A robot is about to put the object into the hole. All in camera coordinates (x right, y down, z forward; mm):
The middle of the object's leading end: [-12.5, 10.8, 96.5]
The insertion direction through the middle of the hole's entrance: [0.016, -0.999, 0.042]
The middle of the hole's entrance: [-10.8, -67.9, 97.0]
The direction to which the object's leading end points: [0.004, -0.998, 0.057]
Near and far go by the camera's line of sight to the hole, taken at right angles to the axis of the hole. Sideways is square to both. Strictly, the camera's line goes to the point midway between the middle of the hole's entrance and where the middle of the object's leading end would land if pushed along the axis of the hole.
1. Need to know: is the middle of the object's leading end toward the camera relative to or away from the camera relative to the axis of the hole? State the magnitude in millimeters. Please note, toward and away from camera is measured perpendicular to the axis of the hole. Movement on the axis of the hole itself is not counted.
2.9 mm away
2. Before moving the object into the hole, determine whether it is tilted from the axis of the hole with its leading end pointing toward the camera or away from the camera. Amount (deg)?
1 degree away
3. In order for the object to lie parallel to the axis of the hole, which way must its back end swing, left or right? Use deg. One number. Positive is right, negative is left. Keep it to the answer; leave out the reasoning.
-1
